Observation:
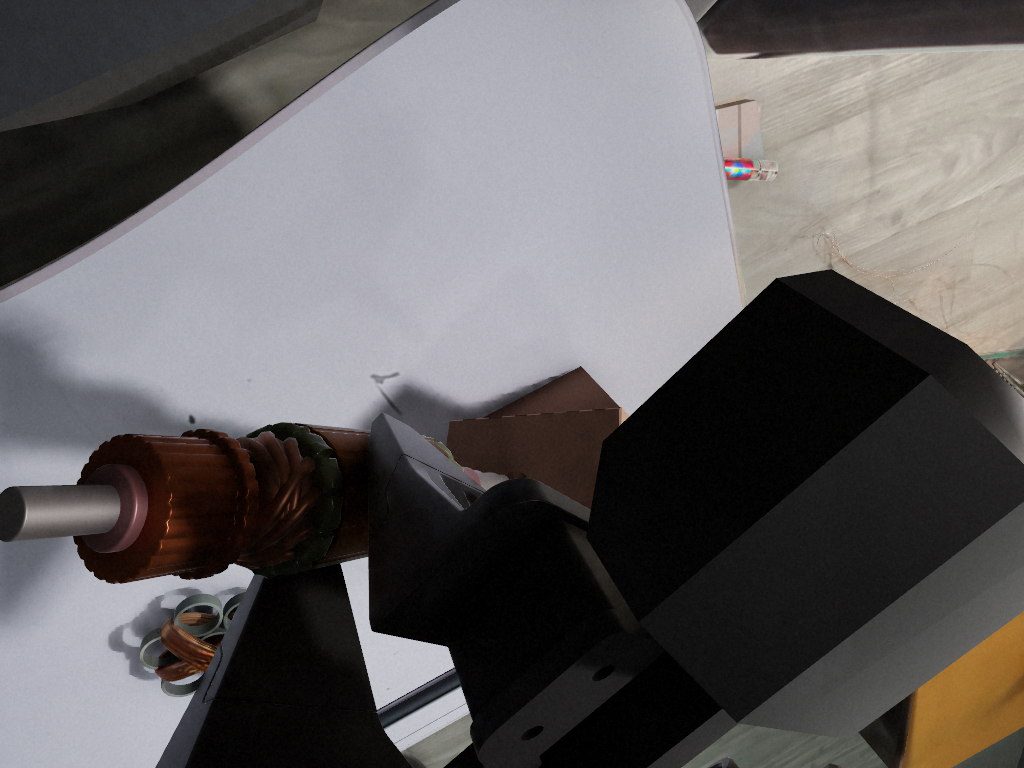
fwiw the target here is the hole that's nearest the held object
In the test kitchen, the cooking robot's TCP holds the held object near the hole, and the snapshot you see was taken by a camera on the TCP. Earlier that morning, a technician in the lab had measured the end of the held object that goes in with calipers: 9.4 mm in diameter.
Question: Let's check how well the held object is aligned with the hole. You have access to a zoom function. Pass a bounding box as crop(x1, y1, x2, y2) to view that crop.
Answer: crop(460, 440, 560, 540)
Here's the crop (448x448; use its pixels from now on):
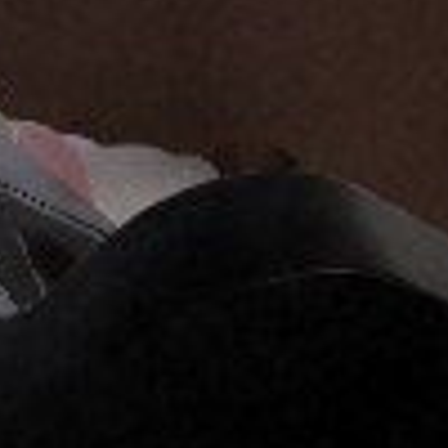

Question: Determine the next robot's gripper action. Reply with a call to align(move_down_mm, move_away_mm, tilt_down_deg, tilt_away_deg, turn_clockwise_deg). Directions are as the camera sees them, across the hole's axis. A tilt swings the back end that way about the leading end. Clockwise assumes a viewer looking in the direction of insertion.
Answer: align(-0.3, -2.5, -11, 11, 0)

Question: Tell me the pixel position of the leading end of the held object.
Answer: (188, 198)

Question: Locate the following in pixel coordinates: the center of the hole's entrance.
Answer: (239, 220)

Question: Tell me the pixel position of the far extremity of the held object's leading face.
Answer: (151, 180)

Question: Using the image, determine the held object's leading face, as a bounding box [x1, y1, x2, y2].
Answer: [148, 153, 229, 243]

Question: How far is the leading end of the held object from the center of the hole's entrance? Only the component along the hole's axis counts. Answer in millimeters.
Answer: 5.4 mm

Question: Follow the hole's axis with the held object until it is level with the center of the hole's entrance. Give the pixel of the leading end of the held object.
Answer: (216, 212)
